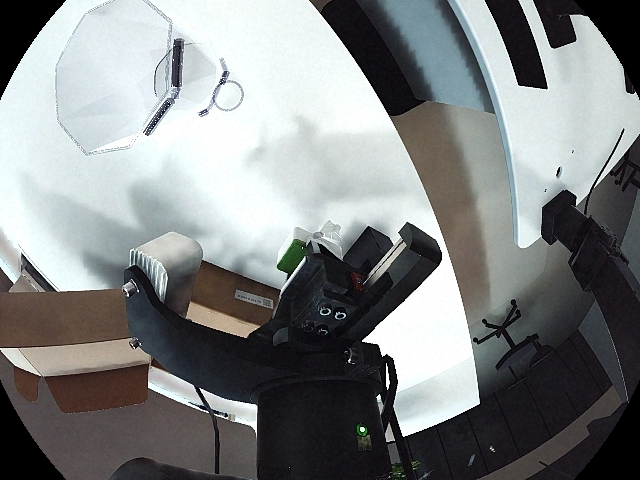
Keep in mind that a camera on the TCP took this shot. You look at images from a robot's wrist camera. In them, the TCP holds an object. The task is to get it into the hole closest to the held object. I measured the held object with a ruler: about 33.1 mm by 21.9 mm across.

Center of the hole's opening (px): (359, 278)
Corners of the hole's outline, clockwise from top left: (368, 257), (374, 274), (351, 299), (346, 282)
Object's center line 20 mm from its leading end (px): (311, 258)
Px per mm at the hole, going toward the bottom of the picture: 1.1
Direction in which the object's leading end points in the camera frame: [0.85, 0.39, 0.35]
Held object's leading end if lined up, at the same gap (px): (331, 266)
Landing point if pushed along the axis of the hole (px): (361, 278)
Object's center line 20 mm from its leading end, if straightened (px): (311, 258)
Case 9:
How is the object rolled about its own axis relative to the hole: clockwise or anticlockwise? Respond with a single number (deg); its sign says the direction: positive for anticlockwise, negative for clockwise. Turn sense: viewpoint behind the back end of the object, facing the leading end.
-7
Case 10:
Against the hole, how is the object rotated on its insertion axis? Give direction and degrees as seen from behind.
Clockwise 7°
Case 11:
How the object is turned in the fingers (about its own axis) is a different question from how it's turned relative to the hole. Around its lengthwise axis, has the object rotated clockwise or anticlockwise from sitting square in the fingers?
Clockwise
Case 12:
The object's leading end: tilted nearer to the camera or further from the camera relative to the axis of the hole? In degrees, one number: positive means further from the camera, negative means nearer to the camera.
-1
